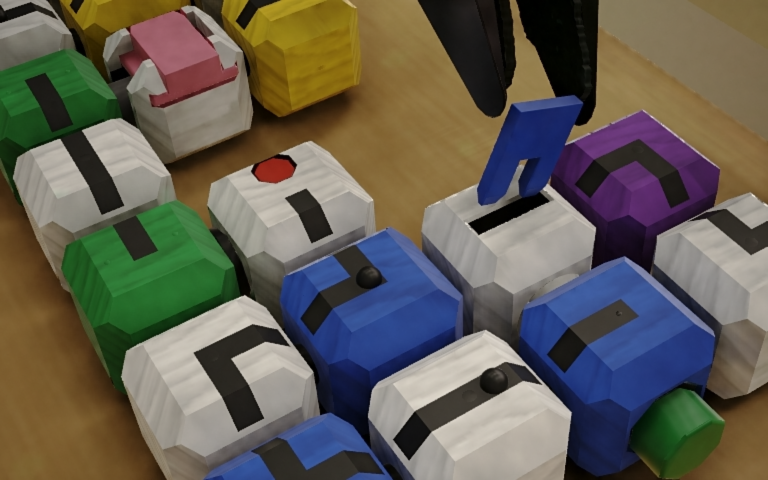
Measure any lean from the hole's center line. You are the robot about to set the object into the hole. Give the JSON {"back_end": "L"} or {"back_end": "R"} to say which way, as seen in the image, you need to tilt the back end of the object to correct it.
{"back_end": "L"}

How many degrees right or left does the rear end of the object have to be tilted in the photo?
17.6° left.

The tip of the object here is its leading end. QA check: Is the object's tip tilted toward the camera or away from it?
The tip is tilted 8.7° toward the camera.

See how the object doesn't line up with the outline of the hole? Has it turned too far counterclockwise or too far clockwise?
counterclockwise
